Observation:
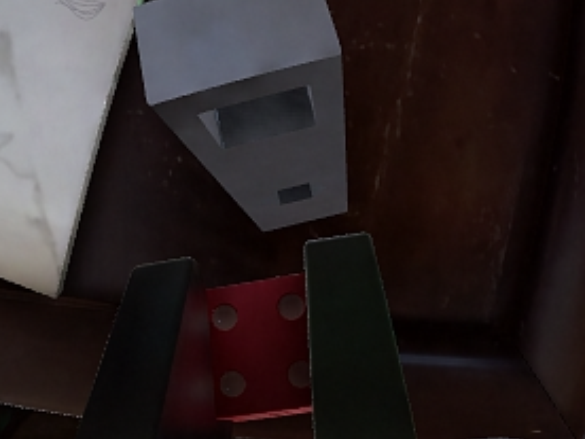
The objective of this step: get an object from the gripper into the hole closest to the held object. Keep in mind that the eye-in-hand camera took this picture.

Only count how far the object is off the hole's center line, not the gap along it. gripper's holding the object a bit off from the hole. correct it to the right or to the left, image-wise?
to the right

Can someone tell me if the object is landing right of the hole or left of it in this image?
It's landing left of it.

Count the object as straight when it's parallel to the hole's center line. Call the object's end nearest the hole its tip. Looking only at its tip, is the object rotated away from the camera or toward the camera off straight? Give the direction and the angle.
Away from the camera, 9.5°

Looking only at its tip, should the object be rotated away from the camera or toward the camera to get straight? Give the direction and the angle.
Toward the camera, 9.5°

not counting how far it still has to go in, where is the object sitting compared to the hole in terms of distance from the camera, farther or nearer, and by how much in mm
nearer, 8.4 mm

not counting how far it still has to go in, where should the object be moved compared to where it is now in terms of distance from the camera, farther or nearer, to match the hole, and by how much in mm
farther, 8.4 mm

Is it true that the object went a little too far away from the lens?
No

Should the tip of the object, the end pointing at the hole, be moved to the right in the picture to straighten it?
No

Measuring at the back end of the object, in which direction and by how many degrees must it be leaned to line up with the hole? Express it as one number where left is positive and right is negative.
-4.1°
